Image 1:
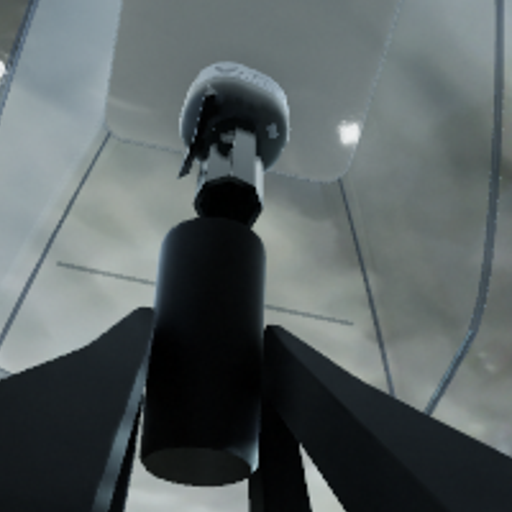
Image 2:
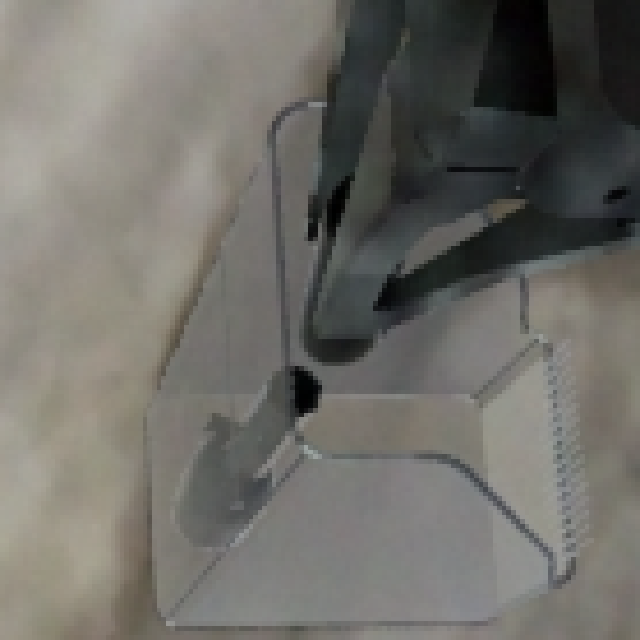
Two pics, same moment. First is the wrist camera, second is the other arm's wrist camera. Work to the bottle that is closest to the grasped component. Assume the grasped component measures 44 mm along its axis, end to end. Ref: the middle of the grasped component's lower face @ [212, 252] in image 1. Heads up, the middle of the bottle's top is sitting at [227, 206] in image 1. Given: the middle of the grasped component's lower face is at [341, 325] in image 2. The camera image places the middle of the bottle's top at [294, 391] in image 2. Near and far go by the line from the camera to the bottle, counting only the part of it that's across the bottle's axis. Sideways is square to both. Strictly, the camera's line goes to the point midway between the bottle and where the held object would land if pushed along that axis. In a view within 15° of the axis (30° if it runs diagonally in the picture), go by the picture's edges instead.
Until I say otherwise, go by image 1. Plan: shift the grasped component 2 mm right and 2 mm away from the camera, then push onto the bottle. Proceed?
Not yet. Tilt the grasped component's back end 18° towards the camera, pivoting on its leading end. Then make that move, and slide it straight on.
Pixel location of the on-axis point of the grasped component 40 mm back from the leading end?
[199, 445]
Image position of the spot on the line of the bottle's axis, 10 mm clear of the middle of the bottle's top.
[226, 227]
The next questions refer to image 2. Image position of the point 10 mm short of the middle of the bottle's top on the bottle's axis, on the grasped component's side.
[309, 369]
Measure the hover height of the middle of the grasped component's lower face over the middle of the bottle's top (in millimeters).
25 mm
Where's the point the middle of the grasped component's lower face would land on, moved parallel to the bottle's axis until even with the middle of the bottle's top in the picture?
[301, 382]
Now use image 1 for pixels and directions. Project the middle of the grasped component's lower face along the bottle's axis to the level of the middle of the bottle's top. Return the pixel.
[219, 196]
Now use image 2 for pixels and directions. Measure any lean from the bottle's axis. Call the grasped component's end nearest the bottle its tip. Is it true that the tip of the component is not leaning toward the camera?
Yes
